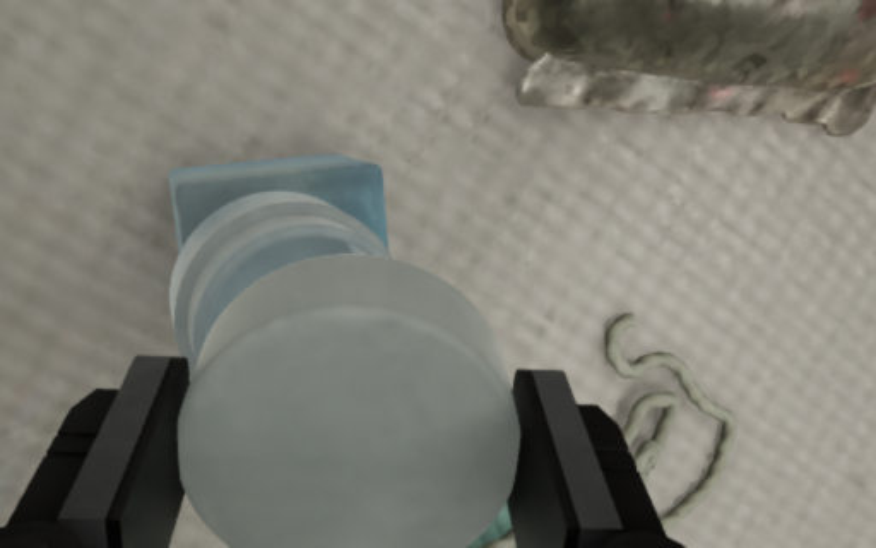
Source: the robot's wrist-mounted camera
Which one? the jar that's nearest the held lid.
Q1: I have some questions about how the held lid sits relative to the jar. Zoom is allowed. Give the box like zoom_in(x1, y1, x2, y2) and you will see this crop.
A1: zoom_in(140, 88, 600, 548)
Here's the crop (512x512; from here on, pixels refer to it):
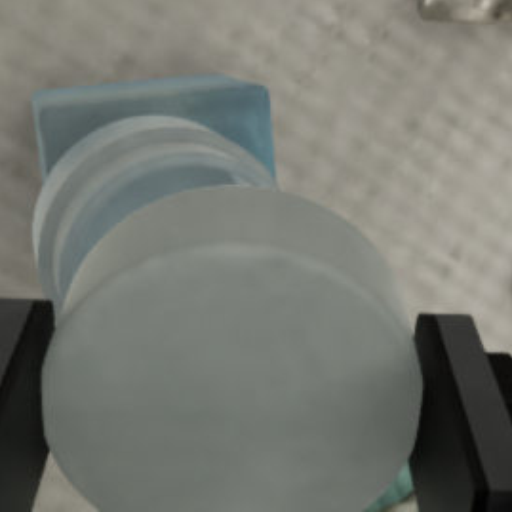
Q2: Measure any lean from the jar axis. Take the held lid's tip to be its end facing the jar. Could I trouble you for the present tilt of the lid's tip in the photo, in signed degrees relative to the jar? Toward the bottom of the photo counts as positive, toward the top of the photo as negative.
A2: -15°
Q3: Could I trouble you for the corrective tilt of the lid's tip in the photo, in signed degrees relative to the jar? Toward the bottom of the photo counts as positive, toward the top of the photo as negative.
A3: +15°
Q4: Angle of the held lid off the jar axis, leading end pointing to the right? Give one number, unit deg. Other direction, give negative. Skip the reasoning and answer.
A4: 15
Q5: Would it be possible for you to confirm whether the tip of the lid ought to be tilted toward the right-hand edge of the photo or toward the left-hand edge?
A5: It ought to be tilted toward the left-hand edge.
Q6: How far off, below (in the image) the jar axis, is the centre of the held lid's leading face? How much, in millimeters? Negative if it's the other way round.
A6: 0.2
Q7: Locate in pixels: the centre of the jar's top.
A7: [188, 277]
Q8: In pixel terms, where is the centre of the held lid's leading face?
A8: [237, 337]
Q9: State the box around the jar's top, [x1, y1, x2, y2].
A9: [61, 154, 306, 394]
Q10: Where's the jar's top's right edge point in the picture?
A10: [309, 266]
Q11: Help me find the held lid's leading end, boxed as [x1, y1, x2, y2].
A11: [65, 182, 407, 469]
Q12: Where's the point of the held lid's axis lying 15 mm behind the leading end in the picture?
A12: [234, 400]
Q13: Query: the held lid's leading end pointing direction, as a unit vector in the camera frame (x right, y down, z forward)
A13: [-0.06, -0.44, 0.90]
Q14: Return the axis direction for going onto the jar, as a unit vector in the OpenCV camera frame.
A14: [-0.33, -0.19, 0.92]
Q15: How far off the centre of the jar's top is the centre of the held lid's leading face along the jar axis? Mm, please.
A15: 34.1 mm
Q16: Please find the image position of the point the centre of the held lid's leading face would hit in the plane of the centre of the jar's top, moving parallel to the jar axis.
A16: [192, 277]
